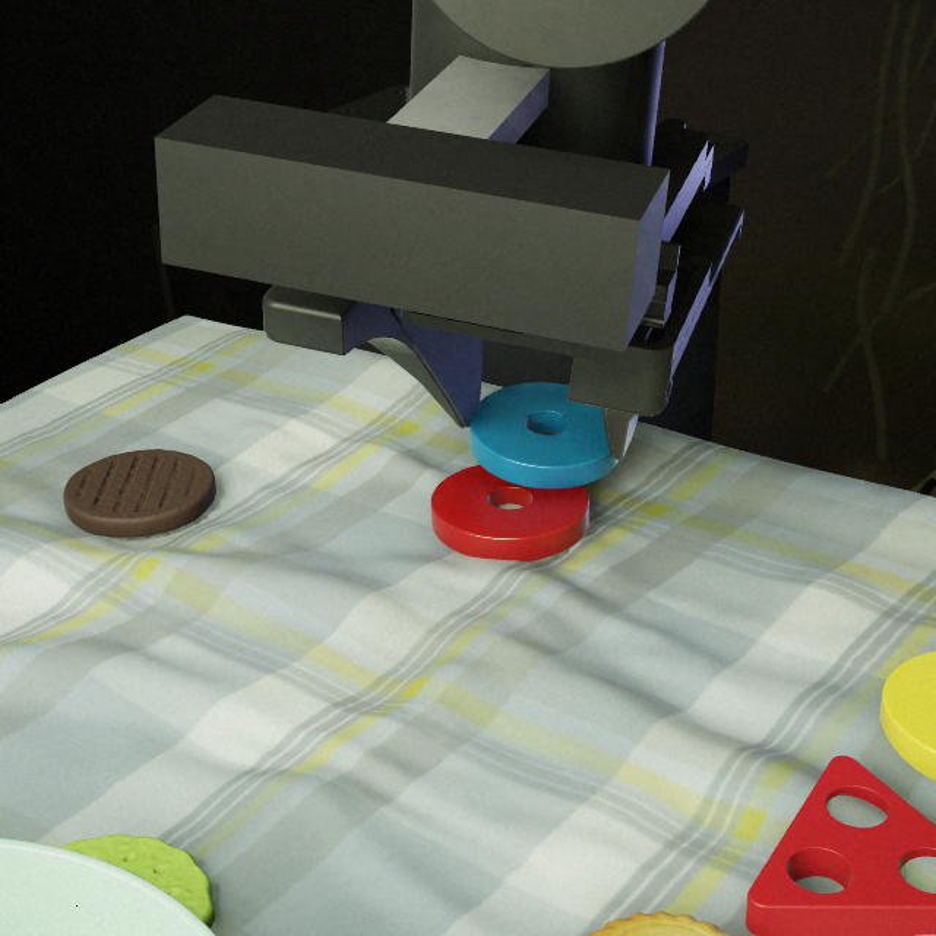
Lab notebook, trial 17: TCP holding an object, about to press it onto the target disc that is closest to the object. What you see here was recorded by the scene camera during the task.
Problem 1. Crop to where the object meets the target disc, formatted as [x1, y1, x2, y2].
[340, 210, 680, 550]
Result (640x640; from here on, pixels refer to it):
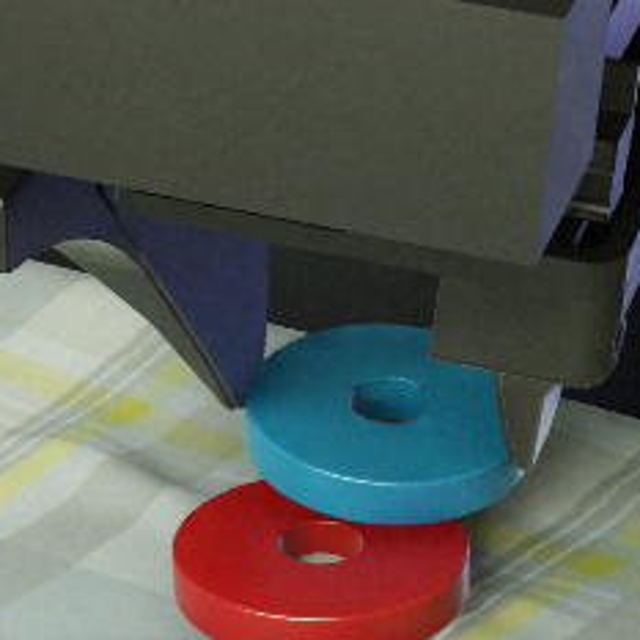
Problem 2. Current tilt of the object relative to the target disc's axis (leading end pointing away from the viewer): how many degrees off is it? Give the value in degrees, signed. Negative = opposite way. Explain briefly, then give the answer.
If it were straight, the object would be seen about 63° from end-on
It's seen about 56° from end-on
Its back end leans 63 - 56 = 7° toward the viewer, so its leading end points away from the viewer
So: +7
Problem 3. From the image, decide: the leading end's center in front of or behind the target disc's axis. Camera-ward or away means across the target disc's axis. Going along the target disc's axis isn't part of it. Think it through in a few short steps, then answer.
Leading end at (386, 442), target disc at (320, 541)
Gap along the axis ≈ 4.0 mm
Pushed straight on, it lands at (386, 465)
Its miss has a component of 75.9 px away from the viewer
Scale that way ≈ 3.11 px/mm
Offset = 75.9 / 3.11 = 24.4 mm
So: behind
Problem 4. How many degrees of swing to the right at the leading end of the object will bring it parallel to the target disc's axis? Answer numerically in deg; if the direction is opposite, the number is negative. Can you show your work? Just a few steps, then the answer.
Leading end at (386, 442)
10 mm back along its center line: (390, 389)
If it were straight, that would be at (386, 385)
The difference has a component of 3.7 px to the right
At about 6.43 px/mm, that's 3.7 / 6.43 = 0.6 mm
Its back end leans asin(0.6 / 10) = 3° that way, so its leading end points to the left
So: +3
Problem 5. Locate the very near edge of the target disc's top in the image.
(319, 618)
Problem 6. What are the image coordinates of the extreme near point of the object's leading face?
(387, 527)
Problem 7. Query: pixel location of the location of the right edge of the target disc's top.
(471, 540)
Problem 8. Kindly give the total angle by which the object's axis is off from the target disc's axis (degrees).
8°
